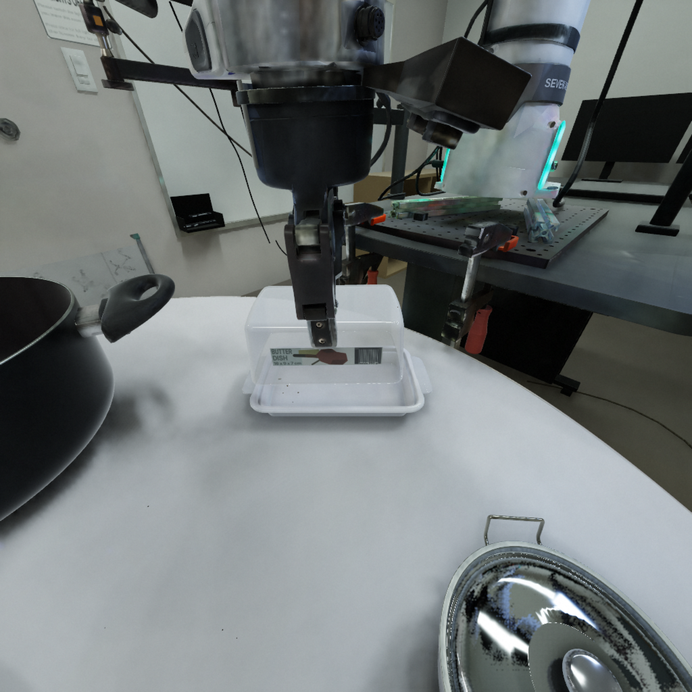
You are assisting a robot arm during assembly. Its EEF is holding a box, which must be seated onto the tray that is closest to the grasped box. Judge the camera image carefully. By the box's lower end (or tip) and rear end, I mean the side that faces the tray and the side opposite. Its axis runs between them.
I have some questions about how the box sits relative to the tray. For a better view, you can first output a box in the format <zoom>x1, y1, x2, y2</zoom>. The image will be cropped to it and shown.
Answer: <zoom>90, 160, 490, 560</zoom>
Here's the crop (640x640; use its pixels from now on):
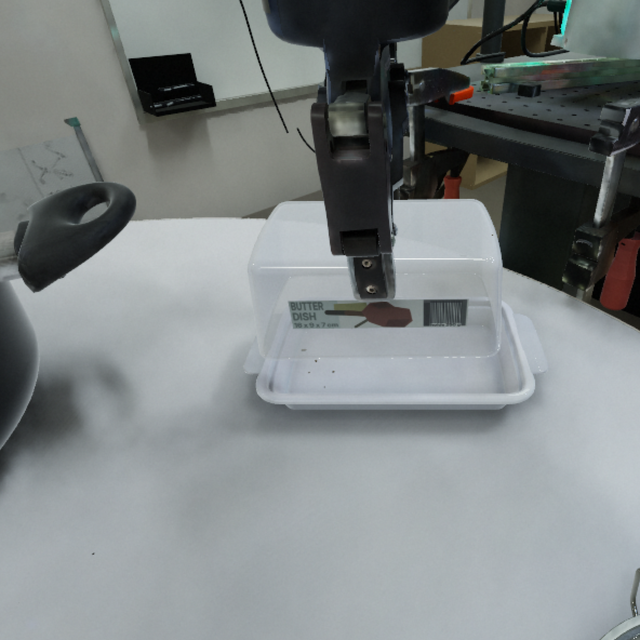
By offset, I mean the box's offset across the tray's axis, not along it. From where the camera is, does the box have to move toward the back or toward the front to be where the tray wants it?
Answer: front
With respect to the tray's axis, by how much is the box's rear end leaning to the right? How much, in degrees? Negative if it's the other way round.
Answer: -1.0
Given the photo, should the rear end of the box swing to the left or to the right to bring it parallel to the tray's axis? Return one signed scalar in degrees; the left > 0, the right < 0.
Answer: -1.0
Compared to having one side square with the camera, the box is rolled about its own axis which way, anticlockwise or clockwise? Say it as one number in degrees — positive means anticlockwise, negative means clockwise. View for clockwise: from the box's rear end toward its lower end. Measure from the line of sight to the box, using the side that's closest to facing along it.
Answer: -4.3
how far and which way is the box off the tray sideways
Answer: 9.0 mm left
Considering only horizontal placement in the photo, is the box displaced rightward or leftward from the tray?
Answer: It's displaced leftward.
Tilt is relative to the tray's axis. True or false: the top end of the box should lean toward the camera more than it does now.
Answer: False
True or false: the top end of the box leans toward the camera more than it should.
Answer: True
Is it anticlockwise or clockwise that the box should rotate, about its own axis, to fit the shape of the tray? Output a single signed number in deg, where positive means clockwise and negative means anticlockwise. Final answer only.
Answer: +0.4
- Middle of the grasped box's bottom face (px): (382, 311)
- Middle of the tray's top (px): (396, 340)
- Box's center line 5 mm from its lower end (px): (381, 306)
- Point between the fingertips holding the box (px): (380, 266)
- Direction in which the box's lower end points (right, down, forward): [0.01, 0.79, 0.62]
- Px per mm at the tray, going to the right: 1.6
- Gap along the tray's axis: 7.5 mm
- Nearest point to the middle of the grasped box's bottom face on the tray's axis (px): (396, 331)
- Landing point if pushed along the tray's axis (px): (382, 321)
